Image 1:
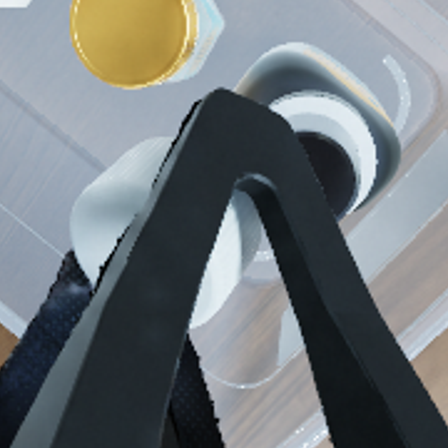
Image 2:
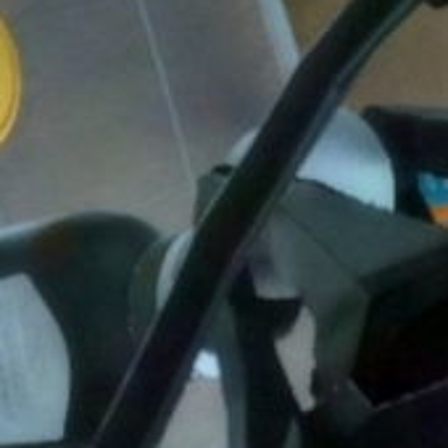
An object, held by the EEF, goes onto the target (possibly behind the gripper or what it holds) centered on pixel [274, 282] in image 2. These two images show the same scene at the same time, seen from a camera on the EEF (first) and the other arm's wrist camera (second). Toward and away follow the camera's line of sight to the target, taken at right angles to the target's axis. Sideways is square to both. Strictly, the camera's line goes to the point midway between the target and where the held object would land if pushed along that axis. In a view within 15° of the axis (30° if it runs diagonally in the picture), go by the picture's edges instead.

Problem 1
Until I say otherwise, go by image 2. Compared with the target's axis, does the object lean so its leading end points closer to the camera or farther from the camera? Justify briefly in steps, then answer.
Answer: If it were straight, the object would be seen about 52° from end-on
It's seen about 29° from end-on
Its back end leans 52 - 29 = 23° closer to the camera, so its leading end points farther from the camera
Answer: Farther

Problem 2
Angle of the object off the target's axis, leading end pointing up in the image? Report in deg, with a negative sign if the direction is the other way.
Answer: 1

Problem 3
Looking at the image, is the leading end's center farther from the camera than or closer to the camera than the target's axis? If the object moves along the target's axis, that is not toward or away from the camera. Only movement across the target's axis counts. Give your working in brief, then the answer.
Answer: Image 2: leading end at (282, 209), target at (274, 282)
Image 1: leading end at (186, 209), target at (304, 179)
Let g be the gap along the axis, d the offset away from image 2's camera, and s the offset downward in image 2
s ≈ -12.4 mm
In image 2 it looks 3.1 mm out along the axis: 0.79 g + 0.62 d + 0.02 s = 3.1
In image 1 it looks 9.2 mm out along the axis: 0.26 g - 0.75 d + 0.61 s = 9.2
Solving: g = 17.1 mm, d = -16.4 mm
Answer: Closer
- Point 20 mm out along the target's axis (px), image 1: (299, 209)
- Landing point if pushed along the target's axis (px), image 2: (213, 231)
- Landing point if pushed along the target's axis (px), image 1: (205, 184)

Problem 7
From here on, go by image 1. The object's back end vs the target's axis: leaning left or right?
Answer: Left

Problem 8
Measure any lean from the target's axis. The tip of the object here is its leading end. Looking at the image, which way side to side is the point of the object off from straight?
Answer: Right

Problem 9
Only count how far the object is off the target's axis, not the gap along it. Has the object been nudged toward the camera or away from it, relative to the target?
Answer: Away from it
